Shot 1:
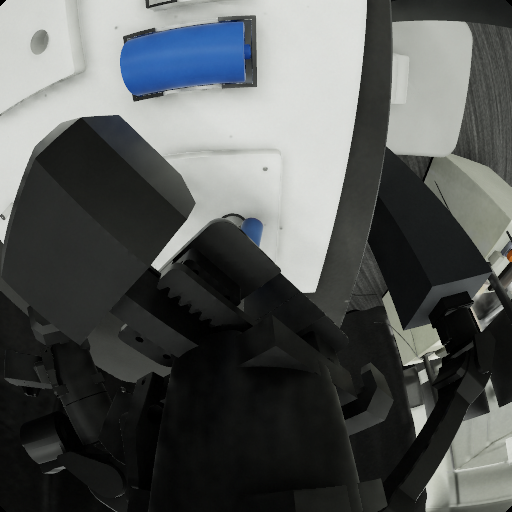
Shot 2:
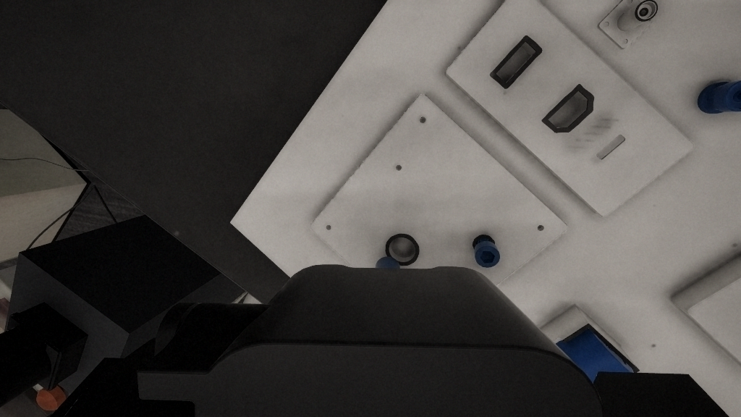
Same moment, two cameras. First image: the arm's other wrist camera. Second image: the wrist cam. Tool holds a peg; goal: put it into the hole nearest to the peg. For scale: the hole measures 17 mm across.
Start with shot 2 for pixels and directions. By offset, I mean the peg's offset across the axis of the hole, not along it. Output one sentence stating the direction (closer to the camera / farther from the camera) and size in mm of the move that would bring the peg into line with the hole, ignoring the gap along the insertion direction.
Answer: Move it 13.8 mm closer to the camera.

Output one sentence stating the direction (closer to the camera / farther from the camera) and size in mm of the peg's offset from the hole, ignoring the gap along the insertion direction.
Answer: The peg is 13.8 mm farther from the camera.

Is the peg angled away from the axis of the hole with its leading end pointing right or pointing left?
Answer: left

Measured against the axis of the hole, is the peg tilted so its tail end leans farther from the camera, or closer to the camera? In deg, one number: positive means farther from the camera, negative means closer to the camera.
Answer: -7

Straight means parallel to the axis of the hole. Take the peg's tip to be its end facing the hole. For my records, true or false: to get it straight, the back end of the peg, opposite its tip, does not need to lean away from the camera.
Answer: False
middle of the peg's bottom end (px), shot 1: (252, 226)
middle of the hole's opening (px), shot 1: (233, 225)
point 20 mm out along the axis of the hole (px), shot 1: (231, 243)
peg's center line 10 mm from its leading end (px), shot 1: (250, 234)
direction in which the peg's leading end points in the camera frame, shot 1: [0.15, -0.67, 0.73]
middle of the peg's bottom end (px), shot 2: (387, 268)
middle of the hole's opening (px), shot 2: (402, 250)
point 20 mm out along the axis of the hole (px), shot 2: (397, 263)
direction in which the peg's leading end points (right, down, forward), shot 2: [0.06, -0.18, 0.98]
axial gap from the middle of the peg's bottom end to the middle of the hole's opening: 3.5 mm
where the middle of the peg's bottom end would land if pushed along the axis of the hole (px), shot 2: (388, 265)
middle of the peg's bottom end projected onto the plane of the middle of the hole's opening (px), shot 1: (252, 223)

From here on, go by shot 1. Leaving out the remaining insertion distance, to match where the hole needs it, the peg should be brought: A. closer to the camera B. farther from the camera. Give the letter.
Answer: B

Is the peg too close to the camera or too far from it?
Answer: Too close
